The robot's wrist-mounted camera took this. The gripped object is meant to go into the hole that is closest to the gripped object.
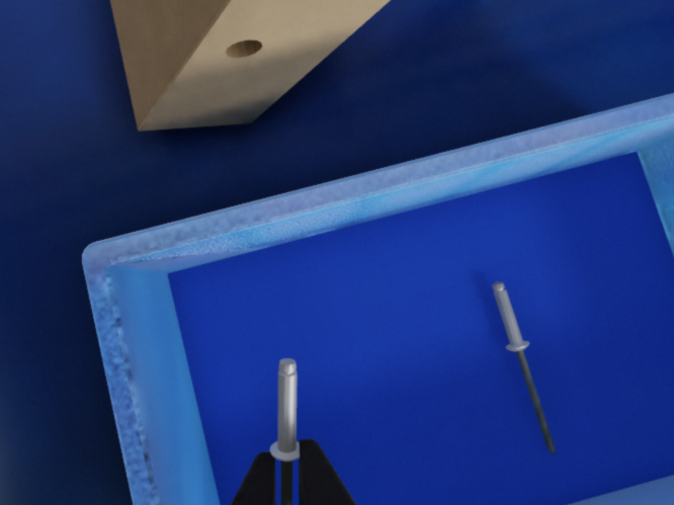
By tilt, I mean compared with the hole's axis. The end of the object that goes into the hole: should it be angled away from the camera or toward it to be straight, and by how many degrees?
Away from the camera, 19°
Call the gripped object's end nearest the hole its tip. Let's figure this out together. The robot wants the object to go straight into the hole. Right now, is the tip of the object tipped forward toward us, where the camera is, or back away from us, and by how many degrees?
Forward toward us, 19 degrees.
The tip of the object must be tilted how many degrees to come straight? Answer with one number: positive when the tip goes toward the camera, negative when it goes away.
-19°
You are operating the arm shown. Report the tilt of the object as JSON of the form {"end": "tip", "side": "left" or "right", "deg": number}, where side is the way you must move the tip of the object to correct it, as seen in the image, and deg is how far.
{"end": "tip", "side": "left", "deg": 13}
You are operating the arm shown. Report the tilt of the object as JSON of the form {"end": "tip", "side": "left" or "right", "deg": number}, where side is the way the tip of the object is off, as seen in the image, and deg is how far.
{"end": "tip", "side": "right", "deg": 13}
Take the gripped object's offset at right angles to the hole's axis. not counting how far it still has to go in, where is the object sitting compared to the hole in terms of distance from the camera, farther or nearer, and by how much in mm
nearer, 7.6 mm
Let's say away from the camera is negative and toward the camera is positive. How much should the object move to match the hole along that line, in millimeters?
-7.6 mm
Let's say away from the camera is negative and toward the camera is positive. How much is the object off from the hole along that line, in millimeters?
+7.6 mm
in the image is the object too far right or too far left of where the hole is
too far left
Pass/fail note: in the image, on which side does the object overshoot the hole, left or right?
Left
